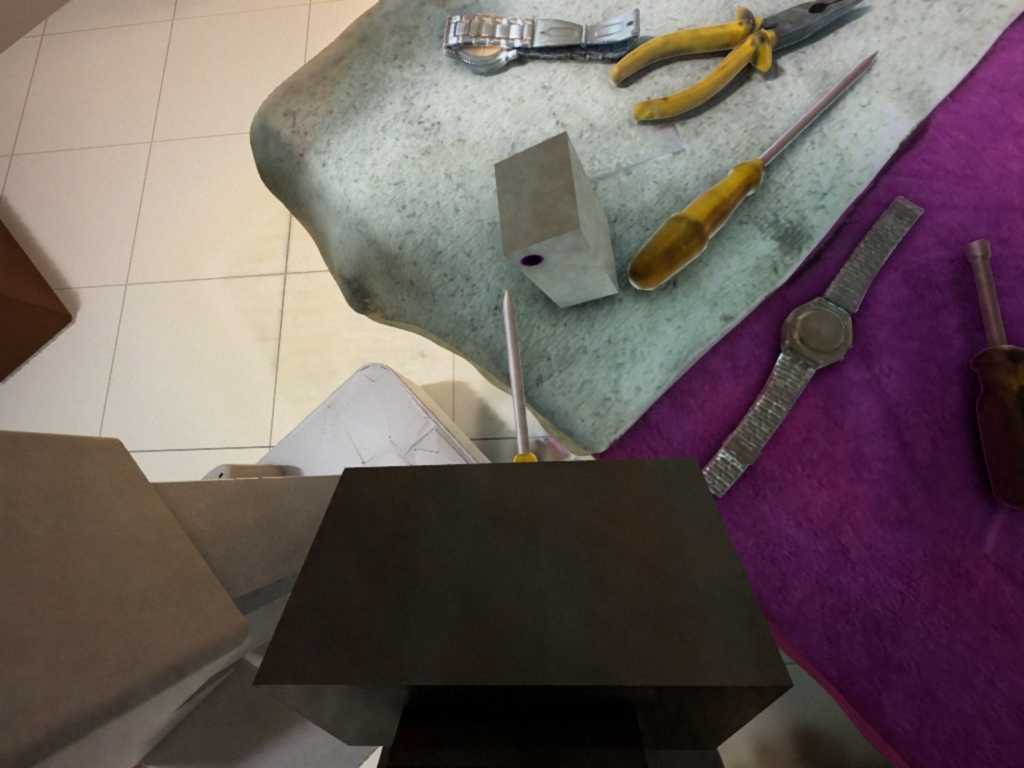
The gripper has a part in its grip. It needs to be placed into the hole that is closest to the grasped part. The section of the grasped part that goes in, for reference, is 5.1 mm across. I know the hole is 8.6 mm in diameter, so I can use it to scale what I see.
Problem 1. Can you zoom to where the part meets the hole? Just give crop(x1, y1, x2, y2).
crop(450, 250, 580, 380)
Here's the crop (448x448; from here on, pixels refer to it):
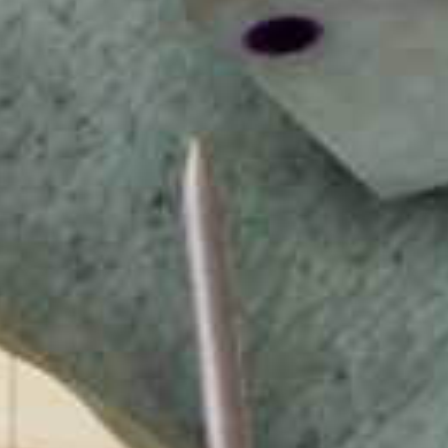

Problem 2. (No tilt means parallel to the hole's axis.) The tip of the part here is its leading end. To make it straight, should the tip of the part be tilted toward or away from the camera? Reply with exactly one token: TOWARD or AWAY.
AWAY

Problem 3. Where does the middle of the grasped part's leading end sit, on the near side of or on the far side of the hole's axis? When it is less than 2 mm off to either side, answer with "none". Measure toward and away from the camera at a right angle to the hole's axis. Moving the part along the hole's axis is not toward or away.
none

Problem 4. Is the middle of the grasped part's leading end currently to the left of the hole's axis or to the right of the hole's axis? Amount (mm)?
12.2 mm left

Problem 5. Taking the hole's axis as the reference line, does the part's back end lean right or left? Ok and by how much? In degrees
0°
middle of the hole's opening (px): [282, 36]
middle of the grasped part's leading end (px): [196, 138]
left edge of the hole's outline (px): [248, 40]
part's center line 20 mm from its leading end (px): [212, 295]
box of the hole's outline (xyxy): [248, 18, 316, 53]
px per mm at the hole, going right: 7.9
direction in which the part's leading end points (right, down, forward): [-0.10, -0.99, 0.08]

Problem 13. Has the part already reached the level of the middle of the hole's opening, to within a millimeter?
no
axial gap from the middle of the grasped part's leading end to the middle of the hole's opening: 13.1 mm
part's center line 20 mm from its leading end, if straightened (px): [211, 290]
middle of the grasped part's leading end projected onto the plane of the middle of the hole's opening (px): [186, 43]
